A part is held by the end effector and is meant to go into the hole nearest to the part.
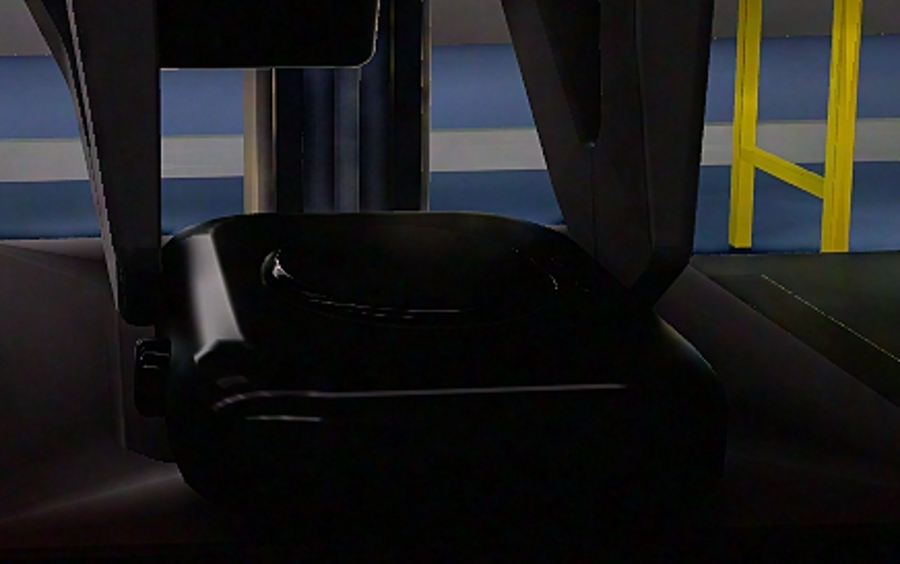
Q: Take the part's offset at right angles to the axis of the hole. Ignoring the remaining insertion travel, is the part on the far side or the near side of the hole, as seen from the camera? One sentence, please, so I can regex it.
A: It is on the near side.
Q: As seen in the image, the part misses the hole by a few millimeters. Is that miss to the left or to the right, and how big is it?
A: To the right, 3.4 mm
